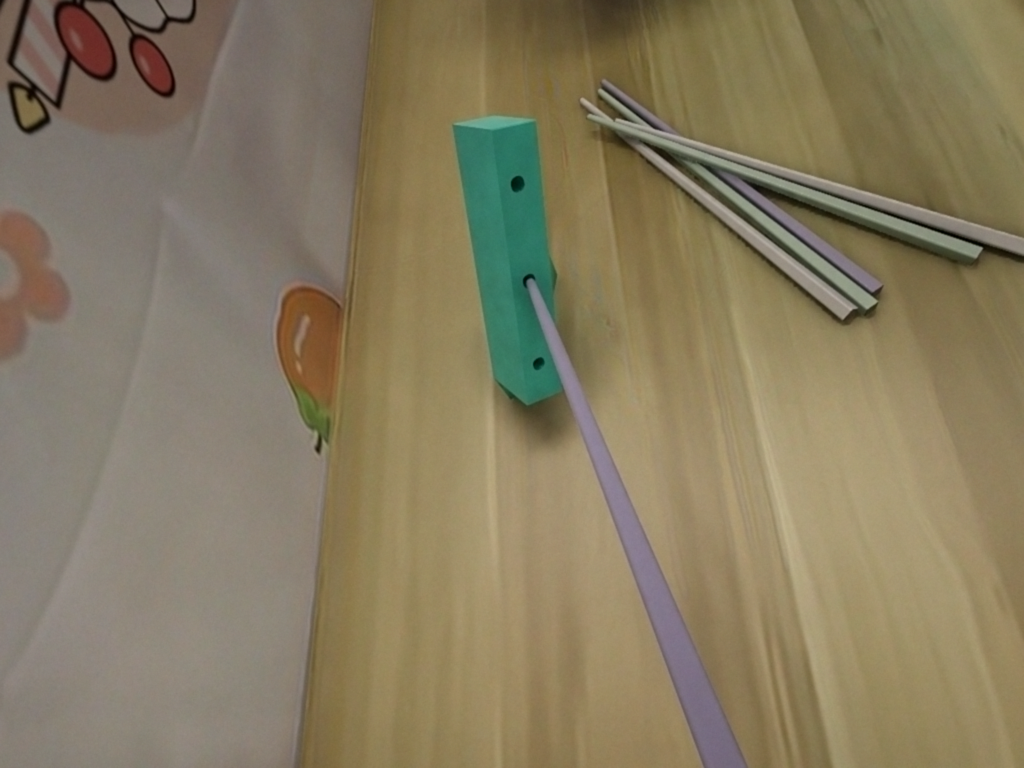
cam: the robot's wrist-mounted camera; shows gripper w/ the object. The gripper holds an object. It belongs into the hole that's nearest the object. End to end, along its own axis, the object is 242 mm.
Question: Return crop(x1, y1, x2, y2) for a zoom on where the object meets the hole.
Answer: crop(490, 220, 590, 320)
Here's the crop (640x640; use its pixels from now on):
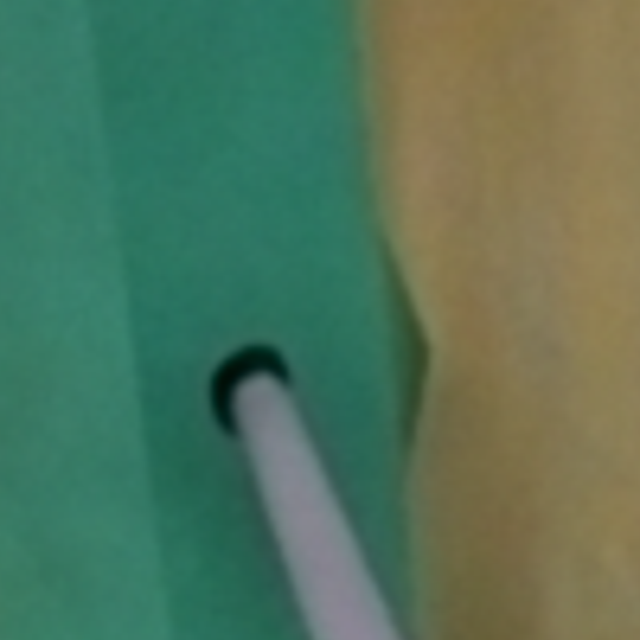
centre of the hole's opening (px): (250, 390)
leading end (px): (258, 398)
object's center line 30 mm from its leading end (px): (339, 600)
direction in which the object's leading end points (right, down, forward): [-0.14, -0.56, 0.82]
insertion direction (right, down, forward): [-0.49, -0.39, 0.78]
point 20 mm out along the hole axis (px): (405, 469)
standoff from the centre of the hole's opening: 2.1 mm
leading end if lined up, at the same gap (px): (265, 398)
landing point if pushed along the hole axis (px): (243, 390)

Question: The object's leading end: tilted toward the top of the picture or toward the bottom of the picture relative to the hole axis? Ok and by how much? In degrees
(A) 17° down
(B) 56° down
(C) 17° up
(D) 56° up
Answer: C

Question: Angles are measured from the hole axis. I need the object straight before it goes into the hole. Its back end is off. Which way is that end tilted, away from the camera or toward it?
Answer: Toward the camera.

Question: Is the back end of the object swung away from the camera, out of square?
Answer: No
